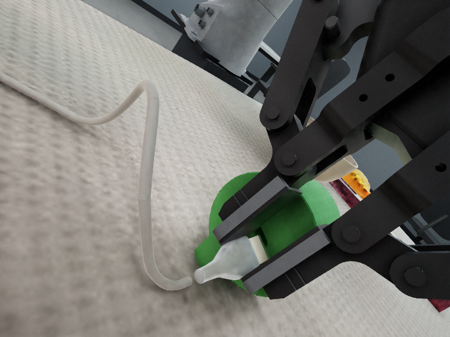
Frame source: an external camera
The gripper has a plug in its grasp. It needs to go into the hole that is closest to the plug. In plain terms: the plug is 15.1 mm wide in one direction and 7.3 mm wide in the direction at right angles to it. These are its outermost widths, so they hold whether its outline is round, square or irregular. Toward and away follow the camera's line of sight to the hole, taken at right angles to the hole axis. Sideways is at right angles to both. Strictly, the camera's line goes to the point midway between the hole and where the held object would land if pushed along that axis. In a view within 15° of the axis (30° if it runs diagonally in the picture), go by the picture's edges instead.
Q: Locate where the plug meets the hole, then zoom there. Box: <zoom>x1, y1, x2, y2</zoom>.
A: <zoom>170, 170, 310, 310</zoom>
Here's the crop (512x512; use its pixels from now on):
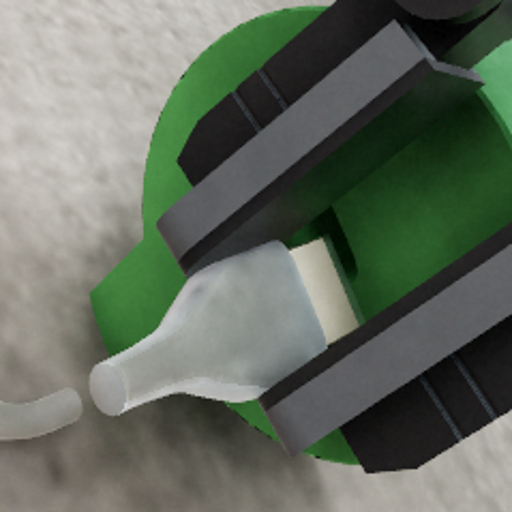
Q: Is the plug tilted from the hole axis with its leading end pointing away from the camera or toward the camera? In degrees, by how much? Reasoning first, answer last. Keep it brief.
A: If it were straight, the plug would be seen about 31° from end-on
It's seen about 33° from end-on
Its back end leans 33 - 31 = 2° away from the camera, so its leading end points toward the camera
So: toward, 2°
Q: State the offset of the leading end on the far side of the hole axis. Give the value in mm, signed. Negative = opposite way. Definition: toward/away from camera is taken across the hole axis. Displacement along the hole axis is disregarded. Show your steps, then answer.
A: Leading end at [339, 281], hole at [314, 231]
Gap along the axis ≈ 2.1 mm
Pushed straight in, it lands at [346, 278]
Its miss has a component of 12.7 px toward the camera
Scale that way ≈ 6.49 px/mm
Offset = 12.7 / 6.49 = 2.0 mm
So: -2.0
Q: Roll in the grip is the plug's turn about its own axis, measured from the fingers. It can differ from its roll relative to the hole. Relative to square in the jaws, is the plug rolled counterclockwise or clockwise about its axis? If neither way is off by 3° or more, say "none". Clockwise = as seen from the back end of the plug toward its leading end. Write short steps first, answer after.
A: Across its leading end, its midline runs from [320, 236] to [358, 327]
Square in the fingers, that would run from [312, 241] to [366, 322]
So it's rolled about 14° clockwise
So: clockwise
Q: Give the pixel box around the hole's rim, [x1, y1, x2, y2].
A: [274, 170, 356, 293]
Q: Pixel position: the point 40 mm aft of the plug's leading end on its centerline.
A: [135, 376]
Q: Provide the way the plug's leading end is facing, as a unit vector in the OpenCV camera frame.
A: [0.60, 0.00, 0.80]
